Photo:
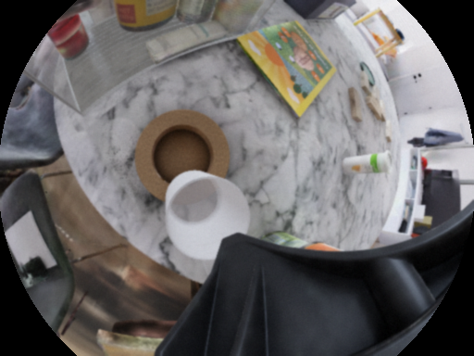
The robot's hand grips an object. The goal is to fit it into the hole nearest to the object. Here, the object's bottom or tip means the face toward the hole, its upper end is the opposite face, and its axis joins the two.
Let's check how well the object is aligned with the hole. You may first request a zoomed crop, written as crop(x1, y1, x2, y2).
crop(70, 90, 310, 330)
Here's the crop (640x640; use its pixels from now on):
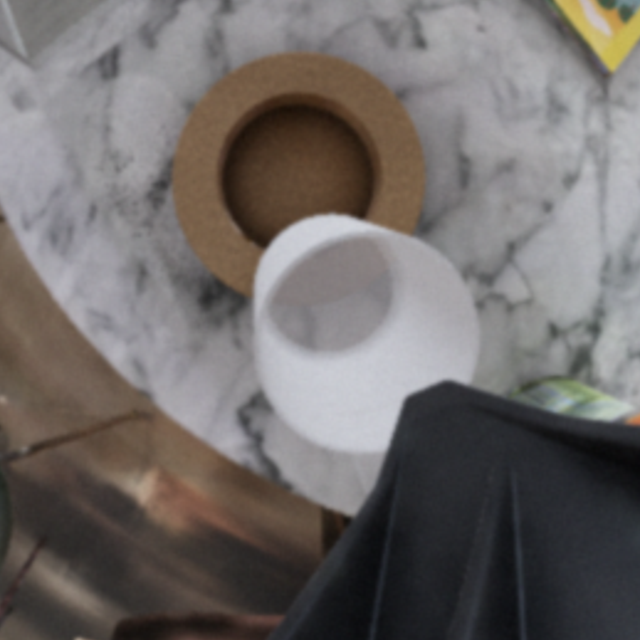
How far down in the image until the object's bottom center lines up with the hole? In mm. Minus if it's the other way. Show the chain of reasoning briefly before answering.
Bottom at (330, 290), hole at (299, 173)
Gap along the axis ≈ 3.3 mm
Pushed straight in, it lands at (329, 289)
Its miss has a component of 116.1 px down in the image
Scale that way ≈ 3.41 px/mm
Offset = 116.1 / 3.41 = 34.0 mm
So: -34.0
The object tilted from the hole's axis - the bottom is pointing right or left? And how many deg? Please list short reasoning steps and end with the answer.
Bottom at (330, 290)
30 mm back along its center line: (352, 322)
If it were straight, that would be at (343, 306)
The difference has a component of 8.3 px right
At about 4.37 px/mm, that's 8.3 / 4.37 = 1.9 mm
Its upper end leans asin(1.9 / 30) = 4° that way, so its bottom points left
So: Left, 4 degrees
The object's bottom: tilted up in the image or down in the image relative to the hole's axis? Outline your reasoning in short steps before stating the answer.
Bottom at (330, 290)
30 mm back along its center line: (352, 322)
If it were straight, that would be at (343, 306)
The difference has a component of 17.4 px down in the image
At about 4.36 px/mm, that's 17.4 / 4.36 = 4.0 mm
Its upper end leans asin(4.0 / 30) = 8° that way, so its bottom points up in the image
So: Up
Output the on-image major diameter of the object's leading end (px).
146 px
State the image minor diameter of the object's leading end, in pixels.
141 px
